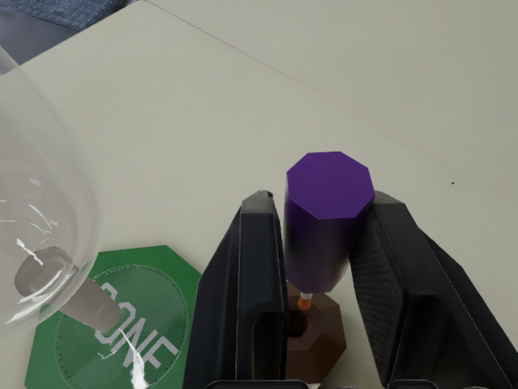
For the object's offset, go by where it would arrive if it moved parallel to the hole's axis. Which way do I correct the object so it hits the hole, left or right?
left
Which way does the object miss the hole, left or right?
right
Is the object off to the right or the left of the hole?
It's off to the right.
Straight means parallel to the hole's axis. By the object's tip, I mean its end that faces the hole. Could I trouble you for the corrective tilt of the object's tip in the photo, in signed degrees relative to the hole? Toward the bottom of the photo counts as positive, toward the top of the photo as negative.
-3°
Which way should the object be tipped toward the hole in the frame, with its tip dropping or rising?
rising
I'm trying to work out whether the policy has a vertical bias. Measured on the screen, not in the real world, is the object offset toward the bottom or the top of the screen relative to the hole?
Top
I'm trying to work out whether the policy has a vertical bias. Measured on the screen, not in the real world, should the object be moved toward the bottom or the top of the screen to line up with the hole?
Bottom
